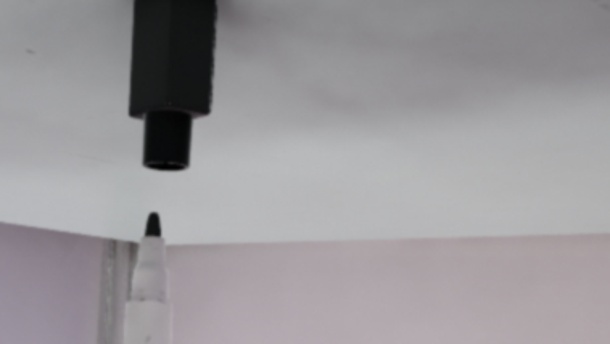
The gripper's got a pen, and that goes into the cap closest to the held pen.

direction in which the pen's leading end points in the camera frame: [0.05, -0.99, 0.16]
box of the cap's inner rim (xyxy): [146, 162, 184, 170]
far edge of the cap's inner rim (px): (165,170)
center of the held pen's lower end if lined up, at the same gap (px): (163,211)
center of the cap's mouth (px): (165,166)

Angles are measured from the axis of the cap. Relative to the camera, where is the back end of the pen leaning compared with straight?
Toward the camera
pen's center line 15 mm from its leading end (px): (150,287)
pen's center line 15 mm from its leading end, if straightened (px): (150,289)
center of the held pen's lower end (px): (154,212)

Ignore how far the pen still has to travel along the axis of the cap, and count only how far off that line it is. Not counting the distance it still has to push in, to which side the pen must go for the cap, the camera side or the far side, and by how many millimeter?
To the camera side, 2.5 mm.

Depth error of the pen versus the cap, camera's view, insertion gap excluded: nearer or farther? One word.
farther
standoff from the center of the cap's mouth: 8.8 mm
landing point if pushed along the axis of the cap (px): (156,168)
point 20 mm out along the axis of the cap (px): (160,269)
